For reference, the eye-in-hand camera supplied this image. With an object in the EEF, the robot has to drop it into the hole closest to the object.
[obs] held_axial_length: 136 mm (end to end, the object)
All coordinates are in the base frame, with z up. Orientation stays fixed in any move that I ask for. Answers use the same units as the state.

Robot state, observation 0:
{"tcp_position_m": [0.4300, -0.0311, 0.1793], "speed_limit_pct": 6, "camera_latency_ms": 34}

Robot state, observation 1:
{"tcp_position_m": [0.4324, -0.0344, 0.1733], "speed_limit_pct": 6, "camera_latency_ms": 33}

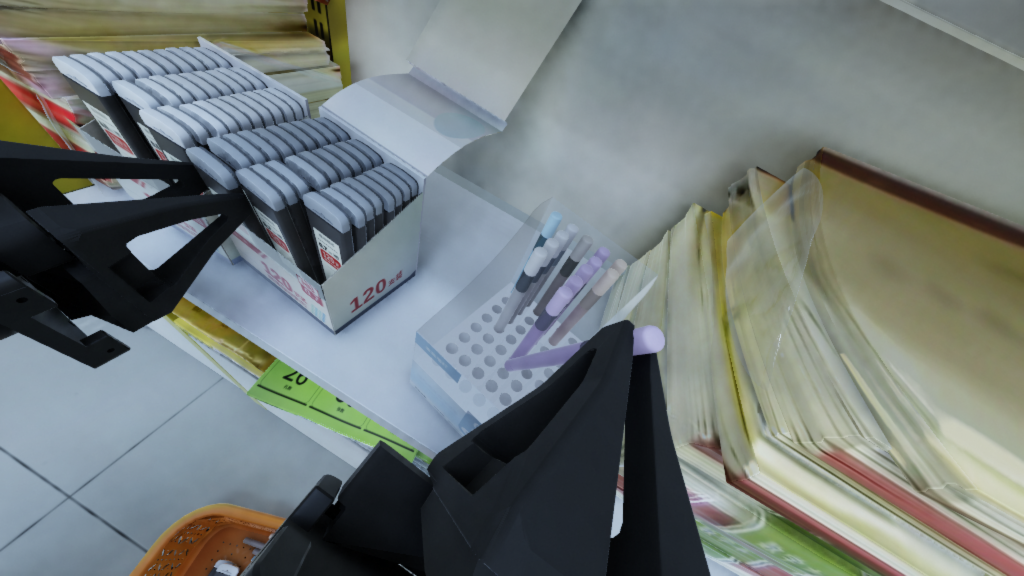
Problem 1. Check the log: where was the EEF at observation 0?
[0.4300, -0.0311, 0.1793]

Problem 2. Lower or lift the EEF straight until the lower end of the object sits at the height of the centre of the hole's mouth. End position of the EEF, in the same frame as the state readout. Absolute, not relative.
[0.4324, -0.0344, 0.1585]
